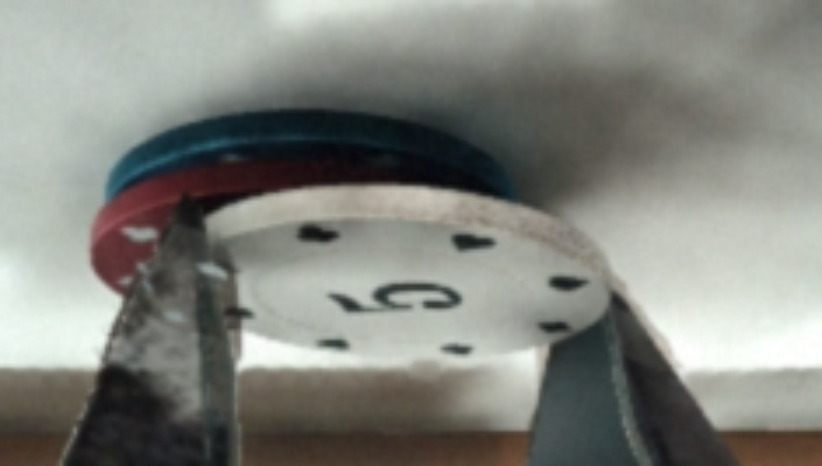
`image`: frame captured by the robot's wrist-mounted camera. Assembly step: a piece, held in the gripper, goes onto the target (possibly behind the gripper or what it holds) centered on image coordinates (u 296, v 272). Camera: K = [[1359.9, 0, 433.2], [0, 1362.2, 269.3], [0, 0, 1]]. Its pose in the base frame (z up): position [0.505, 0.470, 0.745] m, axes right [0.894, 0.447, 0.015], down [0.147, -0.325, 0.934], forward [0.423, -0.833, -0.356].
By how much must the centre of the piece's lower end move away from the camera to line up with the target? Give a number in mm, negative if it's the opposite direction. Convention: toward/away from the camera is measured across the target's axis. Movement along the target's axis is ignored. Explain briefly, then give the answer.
Leading end at (397, 268), target at (296, 272)
Gap along the axis ≈ 2.0 mm
Pushed straight on, it lands at (396, 247)
Its miss has a component of 25.7 px towards the camera
Scale that way ≈ 3.86 px/mm
Offset = 25.7 / 3.86 = 6.7 mm
So: 6.7

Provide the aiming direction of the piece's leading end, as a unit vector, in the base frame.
[0.04, 0.04, -1.00]

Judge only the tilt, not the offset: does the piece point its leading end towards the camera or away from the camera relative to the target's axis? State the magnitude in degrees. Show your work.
If it were straight, the piece would be seen about 69° from end-on
It's seen about 70° from end-on
Its rear end leans 70 - 69 = 1° away from the camera, so its leading end points towards the camera
So: Towards, 1 degree

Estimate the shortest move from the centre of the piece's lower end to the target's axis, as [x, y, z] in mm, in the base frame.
[-6.0, -9.8, 0.0]

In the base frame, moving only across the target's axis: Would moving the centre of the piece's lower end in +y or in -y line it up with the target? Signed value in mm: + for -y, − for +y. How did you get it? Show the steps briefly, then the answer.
Move right ≈ -9.4 mm, along [0.92, 0.39, 0.00]
Move away from the camera ≈ 6.7 mm, along [0.39, -0.92, 0.00]
y: -9.4 × 0.39 + 6.7 × -0.92 = -9.8 mm
So: 9.8

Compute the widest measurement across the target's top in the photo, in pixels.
413 px

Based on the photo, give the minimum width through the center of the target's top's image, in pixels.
145 px

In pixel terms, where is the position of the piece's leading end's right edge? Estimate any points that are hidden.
(607, 281)

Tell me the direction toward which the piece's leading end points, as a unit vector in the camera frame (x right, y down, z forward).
[0.04, -0.94, 0.34]

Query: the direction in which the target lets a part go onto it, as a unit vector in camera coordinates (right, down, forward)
[-0.02, -0.93, 0.36]

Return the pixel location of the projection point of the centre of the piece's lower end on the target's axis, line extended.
(296, 292)

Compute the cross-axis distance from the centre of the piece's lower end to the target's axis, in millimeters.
11.5 mm
